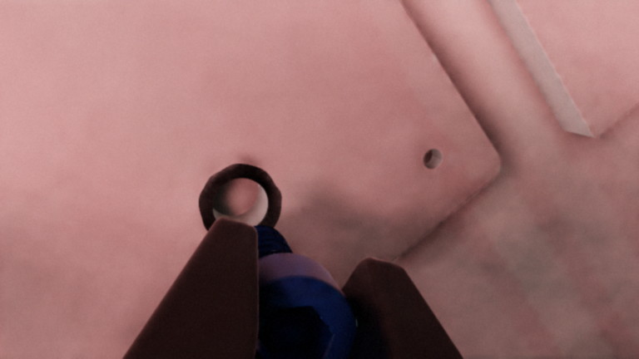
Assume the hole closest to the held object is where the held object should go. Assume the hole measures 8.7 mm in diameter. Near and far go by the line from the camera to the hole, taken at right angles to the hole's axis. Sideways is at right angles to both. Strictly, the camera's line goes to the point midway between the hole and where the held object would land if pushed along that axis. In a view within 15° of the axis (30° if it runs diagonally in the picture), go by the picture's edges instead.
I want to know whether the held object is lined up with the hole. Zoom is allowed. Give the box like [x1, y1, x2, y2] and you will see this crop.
[140, 109, 390, 359]
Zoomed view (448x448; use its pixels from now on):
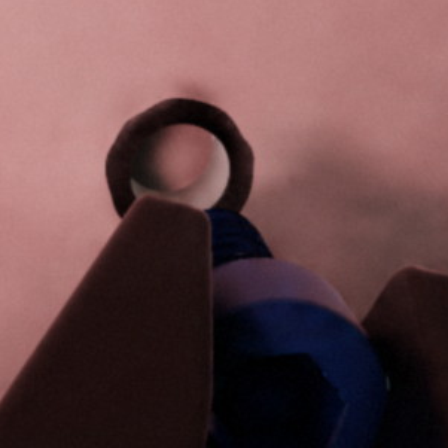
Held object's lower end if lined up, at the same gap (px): [209, 225]
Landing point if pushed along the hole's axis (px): [183, 201]
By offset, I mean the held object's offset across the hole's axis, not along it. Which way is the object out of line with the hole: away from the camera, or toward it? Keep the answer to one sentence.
It is out of line away from the camera.
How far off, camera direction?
2.3 mm too far from the camera.
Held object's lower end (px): [211, 257]
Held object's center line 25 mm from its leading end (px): [267, 393]
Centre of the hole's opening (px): [180, 173]
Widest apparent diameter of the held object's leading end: 109 px
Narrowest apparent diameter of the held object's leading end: 101 px
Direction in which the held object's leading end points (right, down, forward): [-0.21, -0.19, 0.96]
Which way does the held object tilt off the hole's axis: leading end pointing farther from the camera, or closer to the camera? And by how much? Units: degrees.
Farther, 2°
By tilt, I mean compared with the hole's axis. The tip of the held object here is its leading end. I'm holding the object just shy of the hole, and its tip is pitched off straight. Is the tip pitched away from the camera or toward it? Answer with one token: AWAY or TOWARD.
AWAY
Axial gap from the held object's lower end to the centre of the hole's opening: 15.5 mm
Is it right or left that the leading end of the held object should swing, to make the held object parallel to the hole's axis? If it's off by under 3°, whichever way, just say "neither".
neither
